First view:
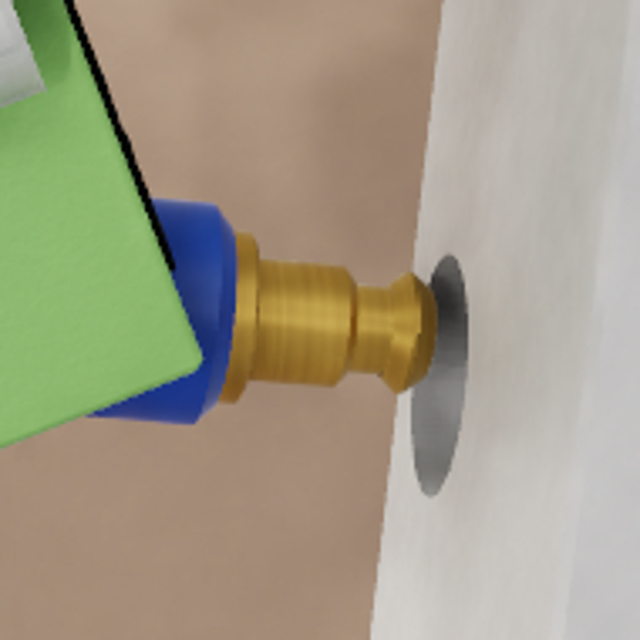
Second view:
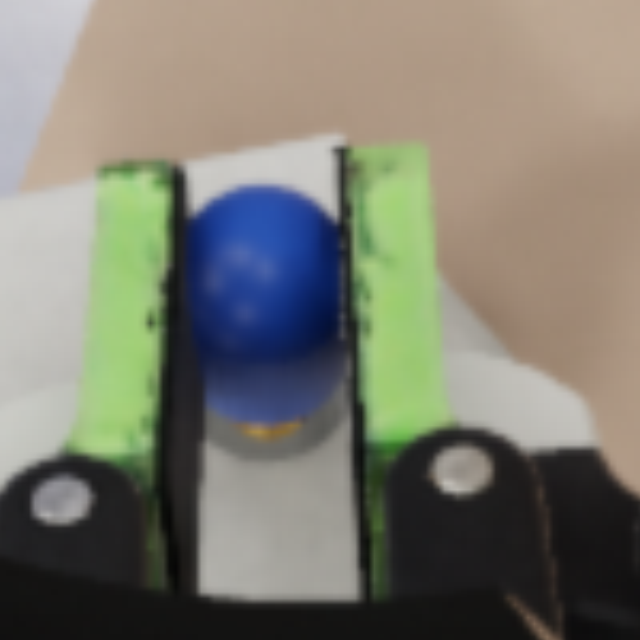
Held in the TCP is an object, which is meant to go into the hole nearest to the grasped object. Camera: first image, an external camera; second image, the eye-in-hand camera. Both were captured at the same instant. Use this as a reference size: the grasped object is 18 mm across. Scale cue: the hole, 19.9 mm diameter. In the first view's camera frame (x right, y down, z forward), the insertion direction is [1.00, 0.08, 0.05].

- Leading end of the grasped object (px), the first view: [426, 335]
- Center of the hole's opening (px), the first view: [438, 375]
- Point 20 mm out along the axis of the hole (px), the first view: [195, 356]
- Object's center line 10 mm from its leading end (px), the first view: [305, 323]
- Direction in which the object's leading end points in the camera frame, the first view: [0.99, 0.09, 0.08]
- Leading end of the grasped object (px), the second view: [268, 399]
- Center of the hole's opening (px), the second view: [267, 374]
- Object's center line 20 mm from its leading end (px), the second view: [265, 334]
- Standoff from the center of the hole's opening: 1 mm
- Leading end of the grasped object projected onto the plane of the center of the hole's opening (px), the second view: [268, 403]
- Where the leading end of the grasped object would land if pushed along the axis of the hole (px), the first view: [444, 336]
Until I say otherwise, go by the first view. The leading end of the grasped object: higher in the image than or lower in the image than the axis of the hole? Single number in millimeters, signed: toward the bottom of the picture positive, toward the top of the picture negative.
-3
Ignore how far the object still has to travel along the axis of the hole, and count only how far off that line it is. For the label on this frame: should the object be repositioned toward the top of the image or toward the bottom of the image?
Bottom
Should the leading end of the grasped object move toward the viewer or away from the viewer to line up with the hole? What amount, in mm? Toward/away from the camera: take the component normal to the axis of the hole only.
1 mm away
